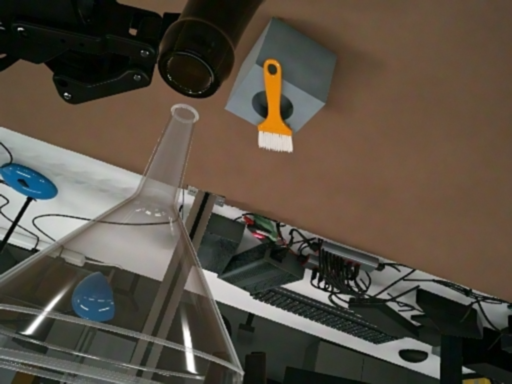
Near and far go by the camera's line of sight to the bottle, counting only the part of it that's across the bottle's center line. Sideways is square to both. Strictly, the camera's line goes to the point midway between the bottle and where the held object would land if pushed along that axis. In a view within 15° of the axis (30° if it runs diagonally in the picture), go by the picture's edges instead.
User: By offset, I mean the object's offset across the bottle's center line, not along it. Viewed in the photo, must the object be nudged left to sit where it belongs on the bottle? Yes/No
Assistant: Yes

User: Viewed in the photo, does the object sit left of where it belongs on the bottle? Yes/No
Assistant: No

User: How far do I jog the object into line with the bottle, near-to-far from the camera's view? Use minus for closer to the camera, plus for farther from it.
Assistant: -8.4 mm

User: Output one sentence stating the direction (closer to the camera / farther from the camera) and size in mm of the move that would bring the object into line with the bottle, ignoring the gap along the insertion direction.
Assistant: Move it 8.4 mm closer to the camera.

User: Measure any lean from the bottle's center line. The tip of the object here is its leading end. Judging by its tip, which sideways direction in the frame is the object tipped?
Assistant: Left

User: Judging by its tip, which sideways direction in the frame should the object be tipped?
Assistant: Right
